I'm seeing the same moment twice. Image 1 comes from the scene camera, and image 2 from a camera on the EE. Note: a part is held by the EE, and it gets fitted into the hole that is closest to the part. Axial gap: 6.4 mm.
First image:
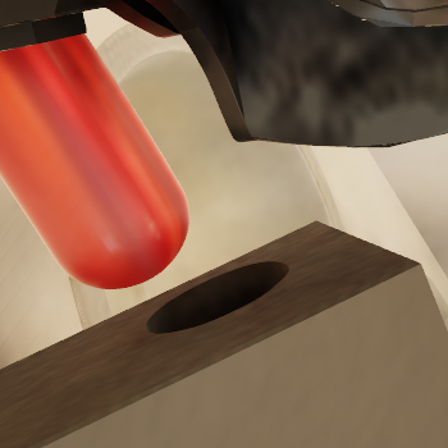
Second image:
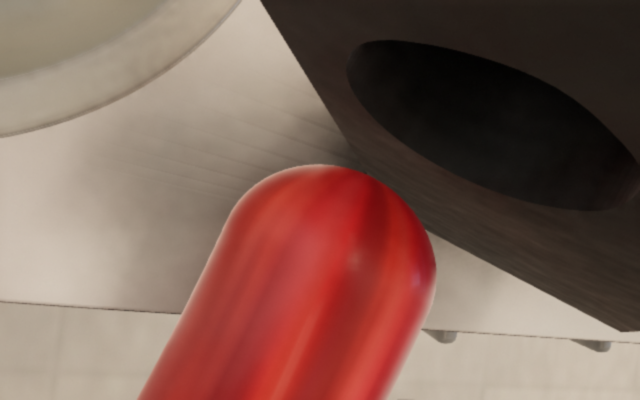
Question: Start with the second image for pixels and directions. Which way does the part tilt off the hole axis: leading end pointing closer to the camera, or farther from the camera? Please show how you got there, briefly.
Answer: If it were straight, the part would be seen about 79° from end-on
It's seen about 91° from end-on
Its rear end leans 91 - 79 = 12° farther from the camera, so its leading end points closer to the camera
=> closer

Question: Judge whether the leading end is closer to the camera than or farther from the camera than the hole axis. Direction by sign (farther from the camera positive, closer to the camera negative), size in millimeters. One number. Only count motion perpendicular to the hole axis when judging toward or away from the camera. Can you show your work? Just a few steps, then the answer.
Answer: The second image: leading end at (386, 185), hole at (471, 135)
The first image: leading end at (157, 274), hole at (217, 295)
Let g be the gap along the axis, d the offset away from the second image's camera, and s the offset to the right in the second image
s ≈ -5.0 mm
In the second image it looks 9.3 mm out along the axis: 0.93 g + 0.37 d + 0.02 s = 9.3
In the first image it looks -8.2 mm across the axis (right is positive): -0.98 d - 0.19 s = -8.2
Solving: g = 6.4 mm, d = 9.3 mm
=> +9.3

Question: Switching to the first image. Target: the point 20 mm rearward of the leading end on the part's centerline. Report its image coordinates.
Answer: (92, 182)

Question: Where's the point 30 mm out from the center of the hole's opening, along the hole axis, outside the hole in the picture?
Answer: (145, 135)

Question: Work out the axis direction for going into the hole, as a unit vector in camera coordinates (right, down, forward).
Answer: [0.39, 0.89, 0.22]

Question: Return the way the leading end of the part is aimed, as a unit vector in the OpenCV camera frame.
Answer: [0.57, 0.82, 0.10]

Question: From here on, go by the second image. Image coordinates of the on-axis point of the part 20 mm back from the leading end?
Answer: (291, 320)

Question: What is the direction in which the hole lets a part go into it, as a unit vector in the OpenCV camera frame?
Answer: [0.52, -0.85, 0.09]

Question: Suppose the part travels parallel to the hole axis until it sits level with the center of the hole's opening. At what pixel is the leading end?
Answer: (413, 139)

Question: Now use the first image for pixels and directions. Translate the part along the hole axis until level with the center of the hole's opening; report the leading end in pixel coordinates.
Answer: (172, 306)

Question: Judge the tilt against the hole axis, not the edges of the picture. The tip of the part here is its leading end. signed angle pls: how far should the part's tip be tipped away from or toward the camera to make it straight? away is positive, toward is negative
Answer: +7°

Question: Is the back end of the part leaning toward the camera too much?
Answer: No
